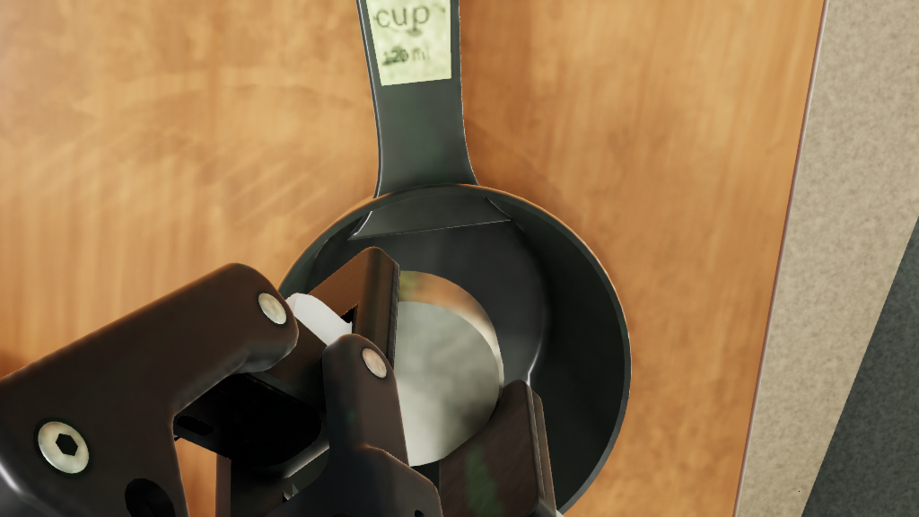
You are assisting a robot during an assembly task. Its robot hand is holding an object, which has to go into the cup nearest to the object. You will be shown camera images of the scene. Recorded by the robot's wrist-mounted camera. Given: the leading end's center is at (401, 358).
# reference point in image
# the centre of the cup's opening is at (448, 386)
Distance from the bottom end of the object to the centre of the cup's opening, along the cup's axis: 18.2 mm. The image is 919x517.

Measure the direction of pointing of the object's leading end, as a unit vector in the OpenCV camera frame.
[-0.08, -0.43, 0.90]
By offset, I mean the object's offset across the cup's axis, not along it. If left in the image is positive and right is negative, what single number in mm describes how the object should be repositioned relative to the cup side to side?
-7.8 mm
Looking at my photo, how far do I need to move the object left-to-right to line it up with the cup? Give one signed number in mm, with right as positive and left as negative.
+7.8 mm
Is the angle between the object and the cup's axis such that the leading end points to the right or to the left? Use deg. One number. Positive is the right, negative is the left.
5
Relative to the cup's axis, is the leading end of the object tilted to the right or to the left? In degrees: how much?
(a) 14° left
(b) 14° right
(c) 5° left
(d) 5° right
d
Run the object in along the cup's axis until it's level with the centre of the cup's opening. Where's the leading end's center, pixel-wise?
(393, 323)
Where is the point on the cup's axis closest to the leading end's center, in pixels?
(460, 425)
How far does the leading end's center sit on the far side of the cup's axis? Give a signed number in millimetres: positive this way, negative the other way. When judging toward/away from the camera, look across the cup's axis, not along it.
-17.7
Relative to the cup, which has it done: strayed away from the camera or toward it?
toward
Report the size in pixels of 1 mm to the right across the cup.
4.6
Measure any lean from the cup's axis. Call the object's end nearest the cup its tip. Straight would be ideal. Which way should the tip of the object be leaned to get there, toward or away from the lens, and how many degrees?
Away from the lens, 6°
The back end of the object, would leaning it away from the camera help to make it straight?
No
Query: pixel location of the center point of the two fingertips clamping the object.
(422, 346)
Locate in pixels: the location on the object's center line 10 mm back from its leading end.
(403, 385)
